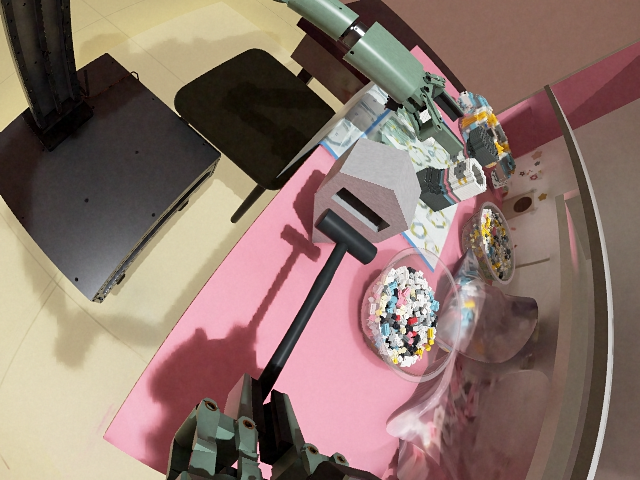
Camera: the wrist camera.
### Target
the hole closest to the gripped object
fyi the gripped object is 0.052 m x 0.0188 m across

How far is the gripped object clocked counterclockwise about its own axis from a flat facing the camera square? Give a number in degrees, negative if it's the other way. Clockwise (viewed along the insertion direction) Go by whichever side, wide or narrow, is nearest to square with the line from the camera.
-21
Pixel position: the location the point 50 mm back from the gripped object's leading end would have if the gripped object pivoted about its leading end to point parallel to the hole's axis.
[326, 280]
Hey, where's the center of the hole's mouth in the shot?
[360, 211]
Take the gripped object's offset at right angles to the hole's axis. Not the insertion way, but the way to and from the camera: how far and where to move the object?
16.6 mm farther from the camera
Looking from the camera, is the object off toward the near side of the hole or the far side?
Near side
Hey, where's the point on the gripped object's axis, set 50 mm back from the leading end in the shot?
[323, 280]
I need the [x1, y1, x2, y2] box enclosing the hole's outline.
[330, 186, 391, 233]
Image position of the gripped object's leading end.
[351, 228]
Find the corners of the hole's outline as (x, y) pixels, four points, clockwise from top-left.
[330, 197], [343, 186], [391, 225], [375, 233]
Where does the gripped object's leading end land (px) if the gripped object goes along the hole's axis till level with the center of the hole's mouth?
[365, 200]
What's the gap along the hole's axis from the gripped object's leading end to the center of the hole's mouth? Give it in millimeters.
32.3 mm
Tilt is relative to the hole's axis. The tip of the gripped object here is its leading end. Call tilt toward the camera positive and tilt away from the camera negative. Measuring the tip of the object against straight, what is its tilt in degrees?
+4°
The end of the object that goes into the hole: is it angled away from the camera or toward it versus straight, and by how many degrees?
Toward the camera, 4°
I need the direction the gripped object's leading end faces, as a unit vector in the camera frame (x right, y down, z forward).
[0.46, -0.78, 0.42]
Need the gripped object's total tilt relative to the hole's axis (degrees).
4°
